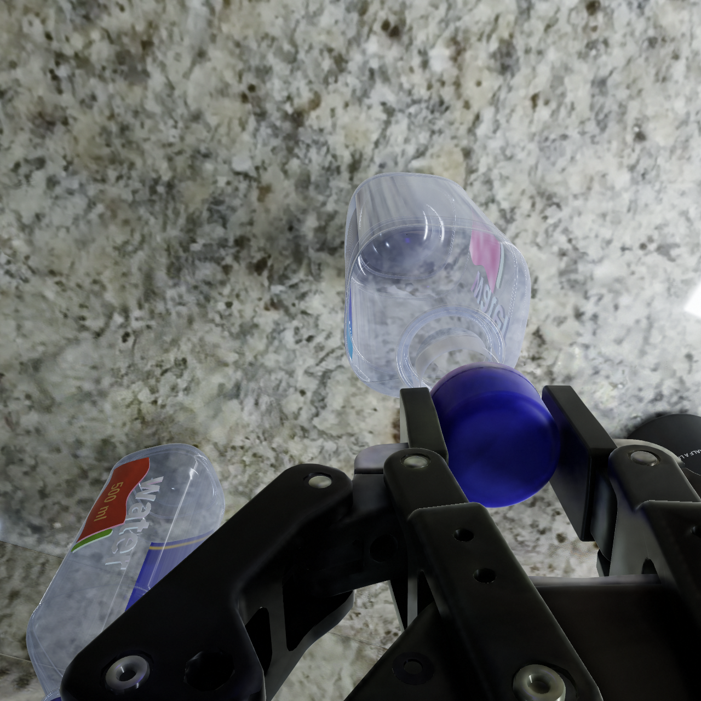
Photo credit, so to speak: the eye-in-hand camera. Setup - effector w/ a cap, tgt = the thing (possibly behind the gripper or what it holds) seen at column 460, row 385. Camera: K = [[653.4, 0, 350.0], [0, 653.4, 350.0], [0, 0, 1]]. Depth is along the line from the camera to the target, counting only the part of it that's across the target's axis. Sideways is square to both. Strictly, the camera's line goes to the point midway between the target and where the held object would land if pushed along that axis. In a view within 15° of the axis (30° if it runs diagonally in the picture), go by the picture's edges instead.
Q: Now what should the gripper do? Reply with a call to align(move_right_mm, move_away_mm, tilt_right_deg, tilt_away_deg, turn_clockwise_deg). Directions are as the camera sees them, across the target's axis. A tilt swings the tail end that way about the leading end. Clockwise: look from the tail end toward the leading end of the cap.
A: align(-2.2, -3.6, 0, 6, 0)
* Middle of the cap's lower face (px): (481, 416)
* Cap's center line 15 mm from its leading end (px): (492, 443)
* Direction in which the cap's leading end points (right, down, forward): [0.01, -0.32, 0.95]
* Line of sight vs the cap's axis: 27°
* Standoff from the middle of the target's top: 0.0133 m
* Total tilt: 6°
